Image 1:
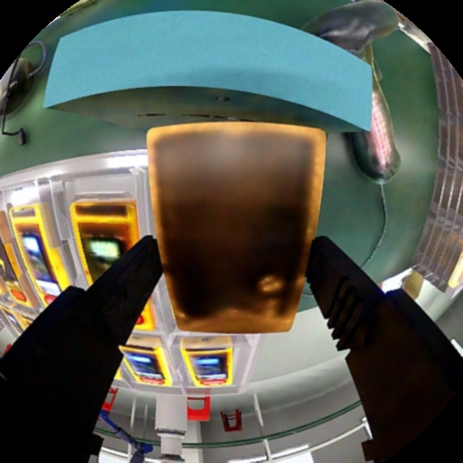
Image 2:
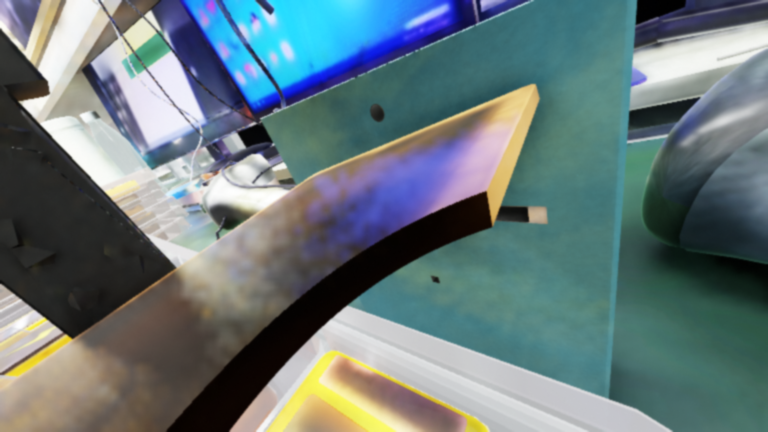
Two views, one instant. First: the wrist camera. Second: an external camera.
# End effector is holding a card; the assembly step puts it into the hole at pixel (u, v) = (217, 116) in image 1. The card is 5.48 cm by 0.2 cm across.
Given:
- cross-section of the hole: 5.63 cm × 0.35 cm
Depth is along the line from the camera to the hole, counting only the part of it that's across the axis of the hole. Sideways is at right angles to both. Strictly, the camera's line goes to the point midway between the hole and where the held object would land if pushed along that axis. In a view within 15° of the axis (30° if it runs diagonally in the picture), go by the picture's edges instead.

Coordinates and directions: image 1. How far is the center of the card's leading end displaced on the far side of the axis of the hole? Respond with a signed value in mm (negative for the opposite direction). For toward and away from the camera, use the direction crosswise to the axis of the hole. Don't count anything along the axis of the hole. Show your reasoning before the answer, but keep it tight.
Image 1: leading end at [236, 122], hole at [217, 116]
Image 2: leading end at [392, 146], hole at [411, 209]
Let g be the gap along the axis, d the offset away from image 1's camera, and s the offset to the right in image 1
s ≈ 6.5 mm
In image 1 it looks 1.0 mm out along the axis: 0.98 g + 0.2 d - 0.01 s = 1.0
In image 2 it looks -11.9 mm across the axis (right is positive): 0.83 d + 0.56 s = -11.9
Solving: g = 4.9 mm, d = -18.7 mm
Answer: -18.7

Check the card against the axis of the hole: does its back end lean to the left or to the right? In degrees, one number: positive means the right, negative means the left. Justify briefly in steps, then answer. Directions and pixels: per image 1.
Leading end at [236, 122]
50 mm back along its center line: [235, 271]
If it were straight, that would be at [220, 271]
The difference has a component of 14.4 px to the right
At about 2.75 px/mm, that's 14.4 / 2.75 = 5.2 mm
Its back end leans asin(5.2 / 50) = 6° that way, so its leading end points to the left
Answer: 6

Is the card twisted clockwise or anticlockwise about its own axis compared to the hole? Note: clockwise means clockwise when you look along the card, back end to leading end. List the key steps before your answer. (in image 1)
Across its leading end, its midline runs from [148, 129] to [324, 130]
Matched to the hole, that would run from [143, 127] to [318, 131]
So it's rolled about 9° anticlockwise
Answer: anticlockwise

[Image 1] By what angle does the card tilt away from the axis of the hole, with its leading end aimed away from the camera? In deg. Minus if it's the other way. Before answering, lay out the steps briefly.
Leading end at [236, 122]
50 mm back along its center line: [235, 271]
If it were straight, that would be at [220, 271]
The difference has a component of 0.7 px further from the camera
At about 1.56 px/mm, that's 0.7 / 1.56 = 0.4 mm
Its back end leans asin(0.4 / 50) = 0° that way
Answer: 0

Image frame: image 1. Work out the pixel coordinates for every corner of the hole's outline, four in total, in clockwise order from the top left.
[144, 114], [287, 127], [284, 128], [147, 116]

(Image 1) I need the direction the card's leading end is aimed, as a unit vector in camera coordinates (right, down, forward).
[0.00, -0.92, -0.39]

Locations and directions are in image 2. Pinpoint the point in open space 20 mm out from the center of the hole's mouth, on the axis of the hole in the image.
[364, 259]

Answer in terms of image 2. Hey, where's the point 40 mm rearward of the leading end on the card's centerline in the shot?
[220, 288]

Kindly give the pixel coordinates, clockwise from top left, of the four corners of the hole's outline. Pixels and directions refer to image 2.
[340, 202], [527, 207], [529, 222], [344, 211]

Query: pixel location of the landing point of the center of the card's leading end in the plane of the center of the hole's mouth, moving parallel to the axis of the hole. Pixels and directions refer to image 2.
[404, 137]

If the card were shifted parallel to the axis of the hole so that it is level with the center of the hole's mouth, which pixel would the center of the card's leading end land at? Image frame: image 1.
[238, 106]
